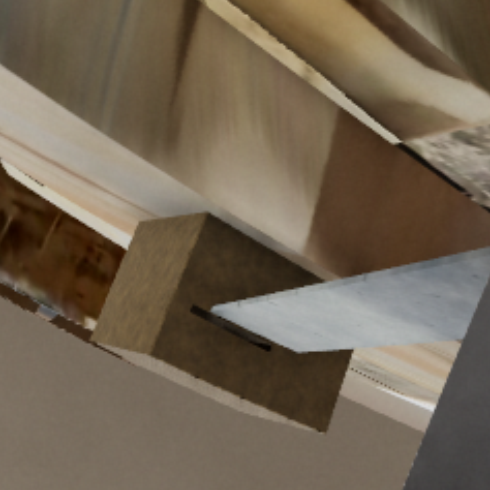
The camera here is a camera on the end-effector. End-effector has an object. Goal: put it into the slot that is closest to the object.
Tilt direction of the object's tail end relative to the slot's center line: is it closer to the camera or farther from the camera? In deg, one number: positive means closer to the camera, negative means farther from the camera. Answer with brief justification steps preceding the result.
Leading end at (255, 330)
50 mm back along its center line: (342, 318)
If it were straight, that would be at (362, 341)
The difference has a component of 20.1 px closer to the camera
At about 3.71 px/mm, that's 20.1 / 3.71 = 5.4 mm
Its tail end leans asin(5.4 / 50) = 6° that way, so its leading end points farther from the camera
Final answer: 6

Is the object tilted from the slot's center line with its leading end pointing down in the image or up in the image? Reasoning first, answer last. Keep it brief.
Leading end at (255, 330)
50 mm back along its center line: (342, 318)
If it were straight, that would be at (362, 341)
The difference has a component of 20.1 px up in the image
At about 4.57 px/mm, that's 20.1 / 4.57 = 4.4 mm
Its tail end leans asin(4.4 / 50) = 5° that way, so its leading end points down in the image
Final answer: down

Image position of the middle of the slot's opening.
(232, 329)

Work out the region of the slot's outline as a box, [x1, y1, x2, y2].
[189, 304, 272, 352]

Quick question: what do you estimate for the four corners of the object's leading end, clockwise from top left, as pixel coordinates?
(212, 306), (299, 347), (297, 352), (210, 311)

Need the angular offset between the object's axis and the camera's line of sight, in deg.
23°

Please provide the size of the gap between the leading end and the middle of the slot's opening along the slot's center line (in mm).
18.0 mm

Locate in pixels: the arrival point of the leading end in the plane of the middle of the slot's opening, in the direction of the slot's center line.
(226, 326)

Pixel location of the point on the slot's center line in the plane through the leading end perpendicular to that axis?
(261, 332)
